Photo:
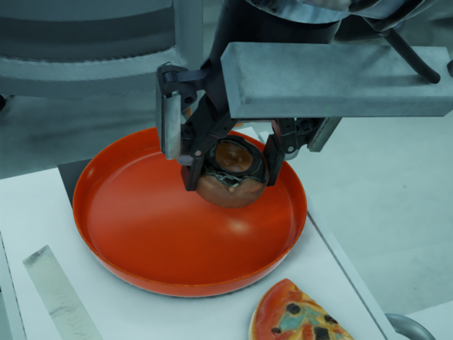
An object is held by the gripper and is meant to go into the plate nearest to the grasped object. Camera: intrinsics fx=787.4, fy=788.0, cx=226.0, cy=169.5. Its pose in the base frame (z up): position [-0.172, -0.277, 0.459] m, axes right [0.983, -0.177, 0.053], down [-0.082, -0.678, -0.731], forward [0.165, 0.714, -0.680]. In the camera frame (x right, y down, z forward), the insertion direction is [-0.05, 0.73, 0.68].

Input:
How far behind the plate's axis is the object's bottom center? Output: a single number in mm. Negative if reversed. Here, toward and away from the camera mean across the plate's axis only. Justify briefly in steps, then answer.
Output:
Bottom at [226, 179], plate at [190, 197]
Gap along the axis ≈ 22.7 mm
Pushed straight in, it lands at [224, 200]
Its miss has a component of 1.3 px toward the viewer
Scale that way ≈ 0.9 px/mm
Offset = 1.3 / 0.9 = 1.4 mm
Final answer: -1.4
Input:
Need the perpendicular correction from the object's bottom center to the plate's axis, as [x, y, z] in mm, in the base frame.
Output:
[-25.7, 6.6, 0.0]
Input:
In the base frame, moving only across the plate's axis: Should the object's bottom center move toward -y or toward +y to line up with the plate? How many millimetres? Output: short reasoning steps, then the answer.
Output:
Move to the right ≈ -26.5 mm, along [0.98, -0.20, 0.00]
Move away from the viewer ≈ 1.4 mm, along [0.20, 0.98, 0.00]
y: -26.5 × -0.2 + 1.4 × 0.98 = 6.7 mm
Final answer: 6.7 mm +y
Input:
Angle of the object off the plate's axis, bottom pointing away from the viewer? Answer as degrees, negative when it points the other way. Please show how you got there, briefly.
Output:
Bottom at [226, 179]
20 mm back along its center line: [232, 162]
If it were straight, that would be at [227, 160]
The difference has a component of 1.8 px toward the viewer
At about 0.9 px/mm, that's 1.8 / 0.9 = 2.0 mm
Its tail end leans asin(2.0 / 20) = 6° that way, so its bottom points away from the viewer
Final answer: 6
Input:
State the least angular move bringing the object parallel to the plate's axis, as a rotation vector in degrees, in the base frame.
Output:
[-8, -9, 0]
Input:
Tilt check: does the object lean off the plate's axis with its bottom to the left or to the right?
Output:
Left
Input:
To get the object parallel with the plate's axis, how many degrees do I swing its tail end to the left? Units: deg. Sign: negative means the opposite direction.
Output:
10
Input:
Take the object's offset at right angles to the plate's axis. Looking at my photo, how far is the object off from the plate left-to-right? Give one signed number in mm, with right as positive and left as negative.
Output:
+26.5 mm
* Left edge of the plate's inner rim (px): [76, 191]
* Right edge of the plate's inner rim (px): [304, 203]
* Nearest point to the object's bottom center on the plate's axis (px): [191, 176]
